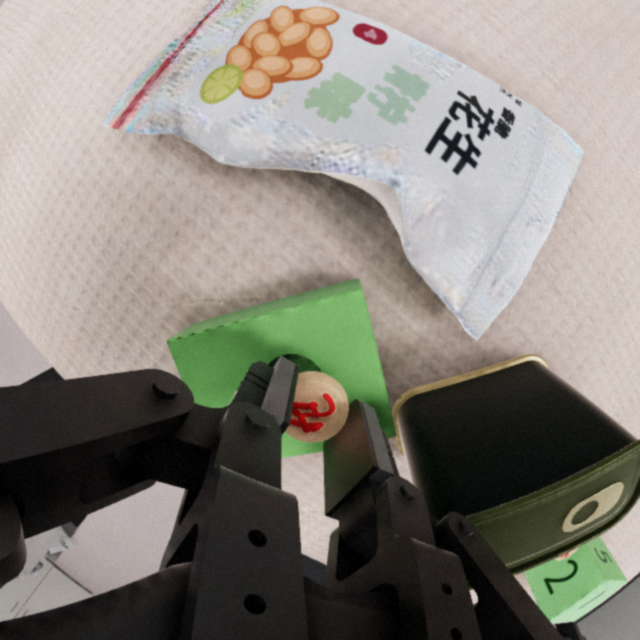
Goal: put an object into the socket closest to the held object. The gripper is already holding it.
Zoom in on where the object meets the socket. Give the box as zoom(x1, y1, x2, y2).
zoom(210, 250, 420, 460)
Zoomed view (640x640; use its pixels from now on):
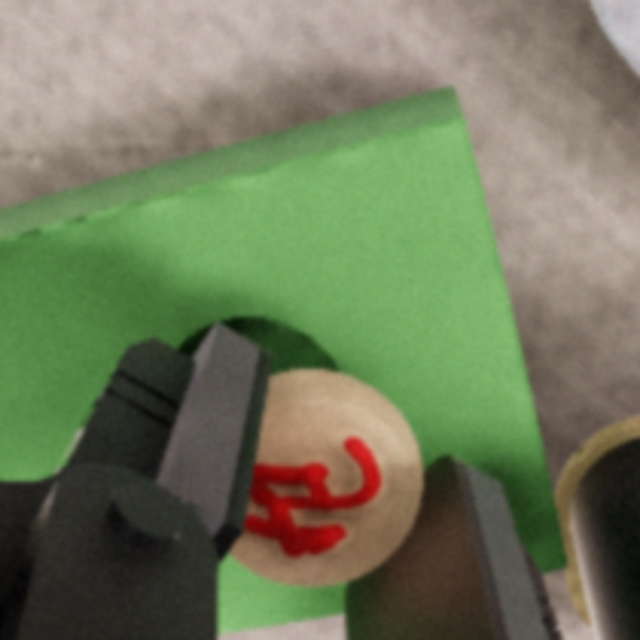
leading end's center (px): [309, 459]
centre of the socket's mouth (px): [254, 406]
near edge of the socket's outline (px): [276, 321]
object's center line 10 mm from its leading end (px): [310, 500]
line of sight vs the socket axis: 27°
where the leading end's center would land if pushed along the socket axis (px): [322, 395]
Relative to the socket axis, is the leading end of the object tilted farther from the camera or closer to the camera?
farther
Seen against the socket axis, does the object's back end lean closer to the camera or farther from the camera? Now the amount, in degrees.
4° closer
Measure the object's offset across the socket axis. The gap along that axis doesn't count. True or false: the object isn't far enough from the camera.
True
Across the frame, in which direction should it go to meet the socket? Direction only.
left
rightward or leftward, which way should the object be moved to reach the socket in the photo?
leftward
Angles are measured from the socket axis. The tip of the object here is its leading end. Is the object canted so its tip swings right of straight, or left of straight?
Left
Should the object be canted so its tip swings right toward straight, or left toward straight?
Right
